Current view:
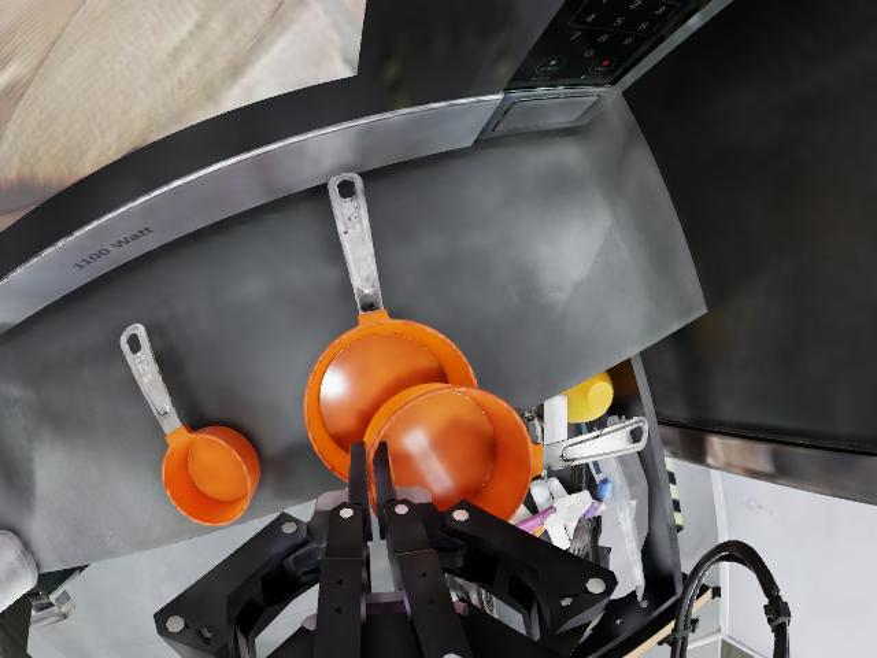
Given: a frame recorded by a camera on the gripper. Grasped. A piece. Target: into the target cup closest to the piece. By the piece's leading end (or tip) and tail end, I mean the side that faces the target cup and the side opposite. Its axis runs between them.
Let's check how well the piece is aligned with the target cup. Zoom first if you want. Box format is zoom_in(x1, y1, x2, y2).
zoom_in(200, 190, 620, 610)
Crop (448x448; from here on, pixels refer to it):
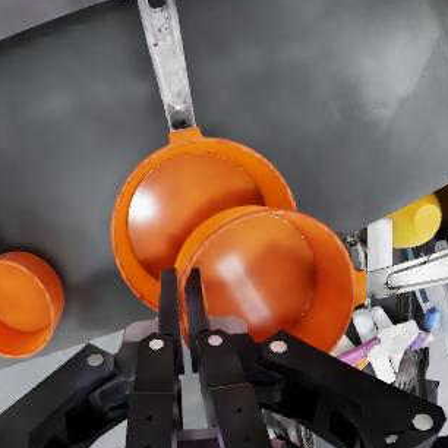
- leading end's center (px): (248, 280)
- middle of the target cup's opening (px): (207, 233)
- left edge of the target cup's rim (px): (114, 233)
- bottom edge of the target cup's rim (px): (208, 321)
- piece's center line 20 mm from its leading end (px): (261, 293)
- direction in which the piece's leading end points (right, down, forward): [-0.28, 0.04, 0.96]
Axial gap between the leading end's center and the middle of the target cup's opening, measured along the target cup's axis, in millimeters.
Can't tell exactly from nearly end-on: about 0 to 15 mm. A look from the side would help.
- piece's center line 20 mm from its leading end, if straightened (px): (259, 292)
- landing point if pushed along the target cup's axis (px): (246, 278)
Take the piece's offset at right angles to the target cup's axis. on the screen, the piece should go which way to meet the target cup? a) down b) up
b
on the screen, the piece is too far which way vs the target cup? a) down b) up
a
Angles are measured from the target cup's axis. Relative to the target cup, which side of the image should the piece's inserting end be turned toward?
Right
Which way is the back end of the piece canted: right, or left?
It's canted right.
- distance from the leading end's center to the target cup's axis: 28.5 mm
